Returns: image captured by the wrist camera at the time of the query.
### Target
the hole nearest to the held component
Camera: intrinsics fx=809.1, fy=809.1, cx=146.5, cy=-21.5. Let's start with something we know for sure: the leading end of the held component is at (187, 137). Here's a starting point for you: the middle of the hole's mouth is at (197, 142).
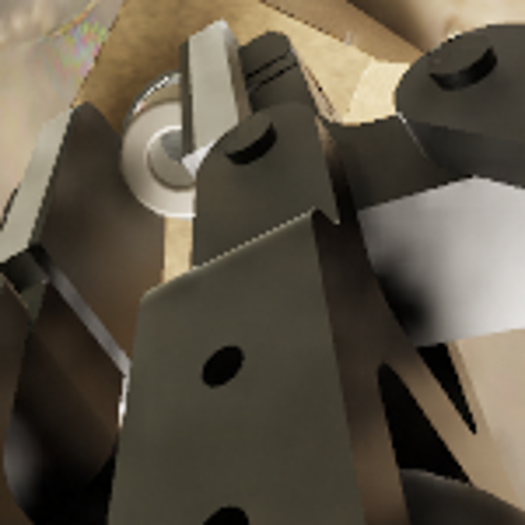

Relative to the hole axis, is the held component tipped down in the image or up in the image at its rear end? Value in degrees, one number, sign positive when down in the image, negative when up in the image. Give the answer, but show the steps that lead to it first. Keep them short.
Leading end at (187, 137)
10 mm back along its center line: (179, 158)
If it were straight, that would be at (186, 141)
The difference has a component of 16.5 px down in the image
At about 7.42 px/mm, that's 16.5 / 7.42 = 2.2 mm
Its rear end leans asin(2.2 / 10) = 13° that way, so its leading end points up in the image
Answer: 13

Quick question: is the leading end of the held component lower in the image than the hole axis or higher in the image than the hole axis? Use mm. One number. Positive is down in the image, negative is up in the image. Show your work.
Leading end at (187, 137), hole at (197, 142)
Gap along the axis ≈ 4.9 mm
Pushed straight in, it lands at (187, 135)
Its miss has a component of 6.7 px up in the image
Scale that way ≈ 6.55 px/mm
Offset = 6.7 / 6.55 = 1.0 mm
Answer: -1.0

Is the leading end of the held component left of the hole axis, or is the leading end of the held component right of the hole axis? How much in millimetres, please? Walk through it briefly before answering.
Leading end at (187, 137), hole at (197, 142)
Gap along the axis ≈ 4.9 mm
Pushed straight in, it lands at (187, 135)
Its miss has a component of 9.5 px left
Scale that way ≈ 6.44 px/mm
Offset = 9.5 / 6.44 = 1.5 mm
Answer: Left, 1.5 mm

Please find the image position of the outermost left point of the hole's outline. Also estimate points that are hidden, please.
(126, 142)

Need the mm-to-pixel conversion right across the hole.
6.5

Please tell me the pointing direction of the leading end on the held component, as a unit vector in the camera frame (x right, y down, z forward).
[0.16, -0.09, 0.98]

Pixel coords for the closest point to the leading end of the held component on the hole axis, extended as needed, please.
(197, 144)

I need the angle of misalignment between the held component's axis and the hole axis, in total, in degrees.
14°
